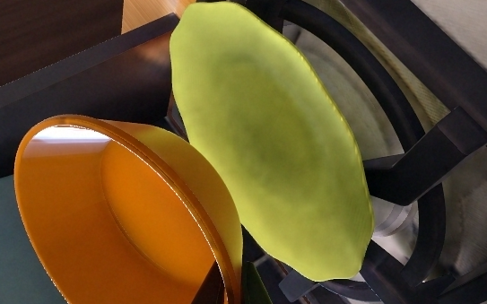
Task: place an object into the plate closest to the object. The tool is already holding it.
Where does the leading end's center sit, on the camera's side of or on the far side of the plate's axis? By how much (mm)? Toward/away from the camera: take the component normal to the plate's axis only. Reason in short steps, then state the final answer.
Leading end at [169, 204], plate at [251, 148]
Gap along the axis ≈ 35.8 mm
Pushed straight in, it lands at [260, 153]
Its miss has a component of 5.3 px towards the camera
Scale that way ≈ 1.47 px/mm
Offset = 5.3 / 1.47 = 3.6 mm
Answer: 3.6 mm to the camera's side
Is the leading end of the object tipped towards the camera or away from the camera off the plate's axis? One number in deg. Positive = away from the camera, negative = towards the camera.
20
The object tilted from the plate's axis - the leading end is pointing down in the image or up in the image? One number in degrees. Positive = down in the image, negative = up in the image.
-8
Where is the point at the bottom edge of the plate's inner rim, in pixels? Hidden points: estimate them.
[313, 256]
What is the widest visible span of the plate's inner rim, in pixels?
244
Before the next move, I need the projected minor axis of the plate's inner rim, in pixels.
119
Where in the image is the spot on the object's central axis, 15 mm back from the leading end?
[137, 231]
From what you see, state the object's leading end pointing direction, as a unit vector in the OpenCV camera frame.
[0.60, -0.41, 0.68]
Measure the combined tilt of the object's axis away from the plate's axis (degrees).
21
